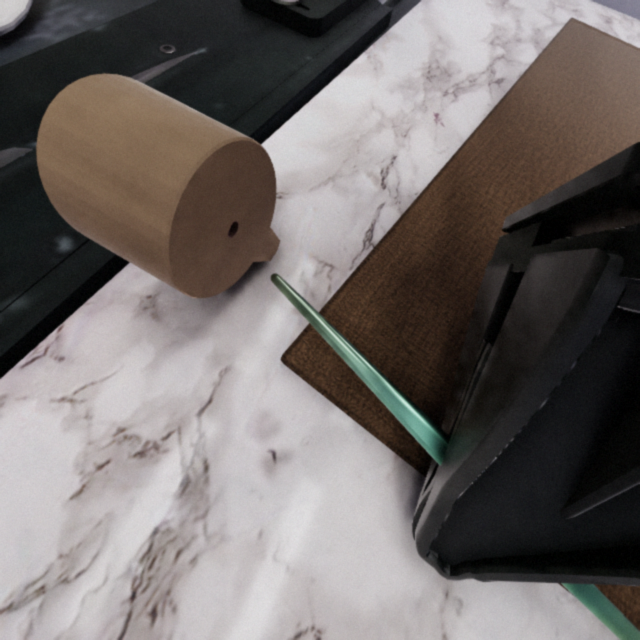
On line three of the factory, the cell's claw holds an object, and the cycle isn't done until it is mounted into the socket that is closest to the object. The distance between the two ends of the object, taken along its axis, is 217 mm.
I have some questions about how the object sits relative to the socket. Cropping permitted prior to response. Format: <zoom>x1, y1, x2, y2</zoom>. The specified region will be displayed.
<zoom>170, 180, 340, 350</zoom>
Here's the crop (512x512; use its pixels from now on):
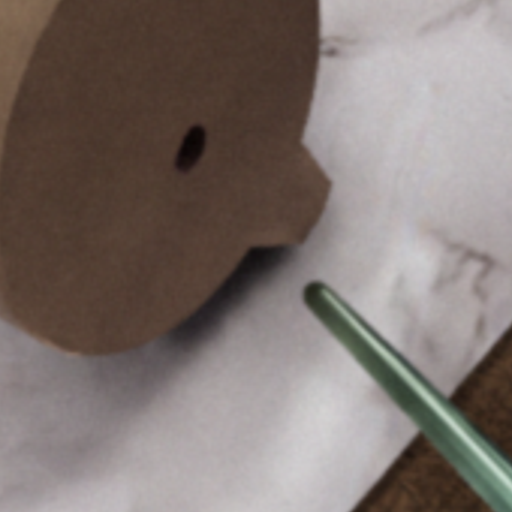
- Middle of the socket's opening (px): (191, 149)
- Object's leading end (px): (307, 286)
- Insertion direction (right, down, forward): [-0.87, -0.49, 0.09]
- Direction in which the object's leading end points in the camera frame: [-0.70, -0.70, 0.13]
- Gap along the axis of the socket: 15 mm
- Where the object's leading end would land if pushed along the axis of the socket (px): (181, 215)
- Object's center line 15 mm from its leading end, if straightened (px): (435, 357)

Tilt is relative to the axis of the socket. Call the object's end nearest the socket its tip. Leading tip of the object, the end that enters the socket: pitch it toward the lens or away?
Toward the lens

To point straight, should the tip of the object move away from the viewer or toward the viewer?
toward

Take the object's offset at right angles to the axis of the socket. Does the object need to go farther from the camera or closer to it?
Closer to the camera, by 4 mm.

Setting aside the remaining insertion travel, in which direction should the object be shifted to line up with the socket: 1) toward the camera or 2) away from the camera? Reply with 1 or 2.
1

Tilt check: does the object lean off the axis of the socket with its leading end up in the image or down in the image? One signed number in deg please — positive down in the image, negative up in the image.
-15

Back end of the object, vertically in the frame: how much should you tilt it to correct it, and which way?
15°, up

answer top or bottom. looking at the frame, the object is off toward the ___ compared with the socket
bottom

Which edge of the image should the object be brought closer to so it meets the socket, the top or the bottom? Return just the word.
top
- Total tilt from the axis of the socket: 15°
